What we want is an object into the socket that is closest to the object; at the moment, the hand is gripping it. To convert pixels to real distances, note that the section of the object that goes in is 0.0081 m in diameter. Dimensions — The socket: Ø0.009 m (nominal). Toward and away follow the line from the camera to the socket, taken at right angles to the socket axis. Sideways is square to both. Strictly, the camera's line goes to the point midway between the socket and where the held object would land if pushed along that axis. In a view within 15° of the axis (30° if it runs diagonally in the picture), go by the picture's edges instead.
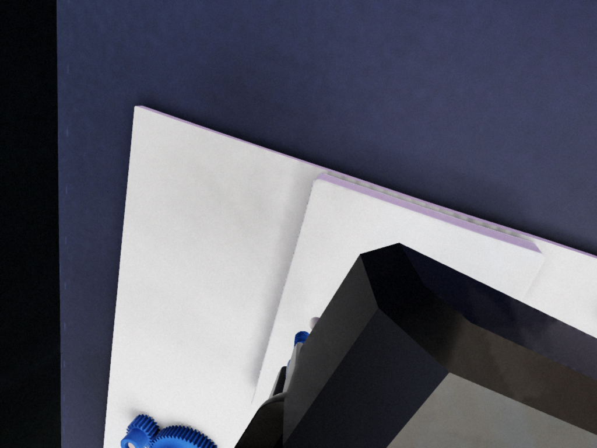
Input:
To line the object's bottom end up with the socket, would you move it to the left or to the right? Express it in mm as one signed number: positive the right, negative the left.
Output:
+4
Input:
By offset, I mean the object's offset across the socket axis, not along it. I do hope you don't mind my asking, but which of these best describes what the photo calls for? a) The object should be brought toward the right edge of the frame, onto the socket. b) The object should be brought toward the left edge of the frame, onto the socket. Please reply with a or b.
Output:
a
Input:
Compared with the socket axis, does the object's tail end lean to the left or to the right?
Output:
Right
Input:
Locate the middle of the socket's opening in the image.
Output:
[317, 324]
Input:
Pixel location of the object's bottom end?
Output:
[302, 337]
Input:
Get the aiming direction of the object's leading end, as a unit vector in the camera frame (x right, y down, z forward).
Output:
[0.06, -0.37, 0.93]
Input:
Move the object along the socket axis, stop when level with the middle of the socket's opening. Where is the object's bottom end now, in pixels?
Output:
[309, 322]
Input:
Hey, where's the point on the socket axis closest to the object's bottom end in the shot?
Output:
[310, 339]
